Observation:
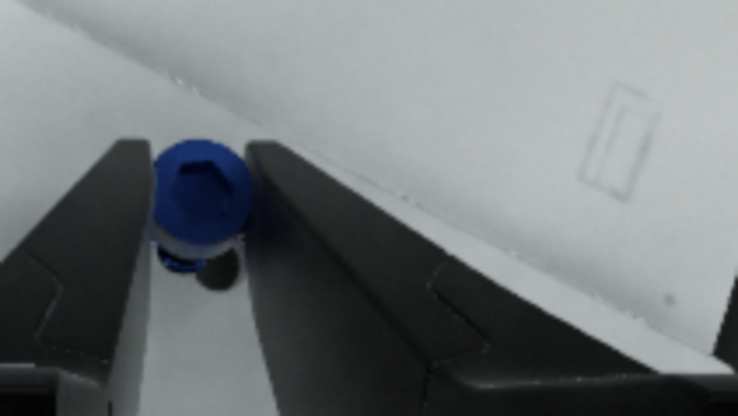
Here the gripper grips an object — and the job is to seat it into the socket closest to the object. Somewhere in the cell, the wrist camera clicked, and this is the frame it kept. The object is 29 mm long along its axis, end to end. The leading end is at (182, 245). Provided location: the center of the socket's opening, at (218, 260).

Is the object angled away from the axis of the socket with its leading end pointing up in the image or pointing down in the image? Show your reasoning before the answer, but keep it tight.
Leading end at (182, 245)
20 mm back along its center line: (194, 208)
If it were straight, that would be at (187, 233)
The difference has a component of 24.8 px up in the image
At about 8.11 px/mm, that's 24.8 / 8.11 = 3.1 mm
Its tail end leans asin(3.1 / 20) = 9° that way, so its leading end points down in the image
Final answer: down
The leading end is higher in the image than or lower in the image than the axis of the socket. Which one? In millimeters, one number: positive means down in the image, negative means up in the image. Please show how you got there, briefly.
Leading end at (182, 245), socket at (218, 260)
Gap along the axis ≈ 9.1 mm
Pushed straight in, it lands at (181, 250)
Its miss has a component of 10.8 px up in the image
Scale that way ≈ 6.62 px/mm
Offset = 10.8 / 6.62 = 1.6 mm
Final answer: -1.6
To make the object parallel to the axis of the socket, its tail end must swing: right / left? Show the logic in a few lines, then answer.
Leading end at (182, 245)
20 mm back along its center line: (194, 208)
If it were straight, that would be at (187, 233)
The difference has a component of 8.0 px right
At about 7.94 px/mm, that's 8.0 / 7.94 = 1.0 mm
Its tail end leans asin(1.0 / 20) = 3° that way, so its leading end points left
Final answer: left
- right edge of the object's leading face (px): (211, 246)
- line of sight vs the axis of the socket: 5°
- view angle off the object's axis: 14°
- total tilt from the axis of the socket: 9°
